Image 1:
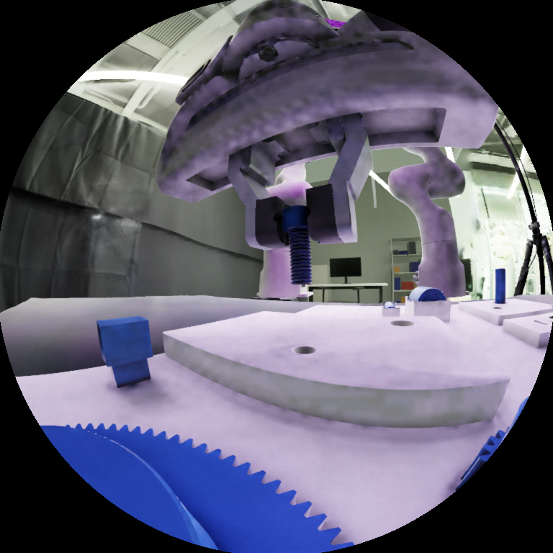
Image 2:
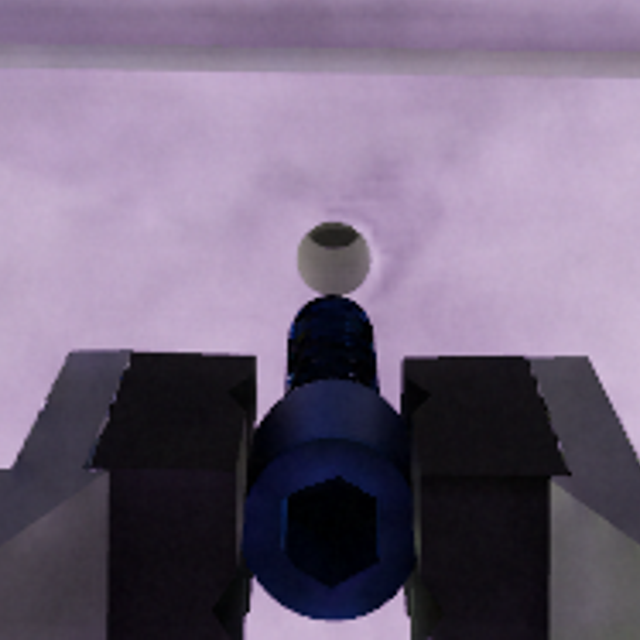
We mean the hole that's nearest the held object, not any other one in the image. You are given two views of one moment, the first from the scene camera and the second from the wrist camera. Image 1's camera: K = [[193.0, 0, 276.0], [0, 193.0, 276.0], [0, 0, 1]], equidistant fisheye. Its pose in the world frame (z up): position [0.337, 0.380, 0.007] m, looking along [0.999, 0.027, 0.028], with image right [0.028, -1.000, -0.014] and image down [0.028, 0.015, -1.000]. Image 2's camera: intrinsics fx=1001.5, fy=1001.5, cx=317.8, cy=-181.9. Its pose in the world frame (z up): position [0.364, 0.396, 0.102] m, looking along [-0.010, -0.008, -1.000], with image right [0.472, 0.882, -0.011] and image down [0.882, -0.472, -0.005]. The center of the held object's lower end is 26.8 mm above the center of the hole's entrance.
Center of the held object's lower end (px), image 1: (301, 284)
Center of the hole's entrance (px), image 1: (304, 349)
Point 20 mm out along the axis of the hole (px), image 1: (305, 301)
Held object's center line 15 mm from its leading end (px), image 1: (300, 243)
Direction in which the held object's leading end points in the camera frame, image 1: [0.01, 1.00, -0.01]
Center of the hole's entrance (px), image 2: (333, 259)
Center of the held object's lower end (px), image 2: (331, 334)
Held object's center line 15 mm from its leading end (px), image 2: (330, 426)
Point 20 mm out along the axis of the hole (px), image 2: (334, 344)
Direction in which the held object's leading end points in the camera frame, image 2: [0.02, 0.02, 1.00]
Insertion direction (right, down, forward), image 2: [0.01, 0.00, 1.00]
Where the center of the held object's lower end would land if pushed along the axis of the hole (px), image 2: (330, 223)
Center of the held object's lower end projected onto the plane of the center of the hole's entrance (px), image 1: (301, 353)
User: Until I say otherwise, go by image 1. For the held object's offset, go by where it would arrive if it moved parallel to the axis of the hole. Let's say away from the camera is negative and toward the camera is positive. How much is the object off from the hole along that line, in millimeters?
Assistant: +4 mm
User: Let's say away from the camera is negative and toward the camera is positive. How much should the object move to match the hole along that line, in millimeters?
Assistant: -4 mm
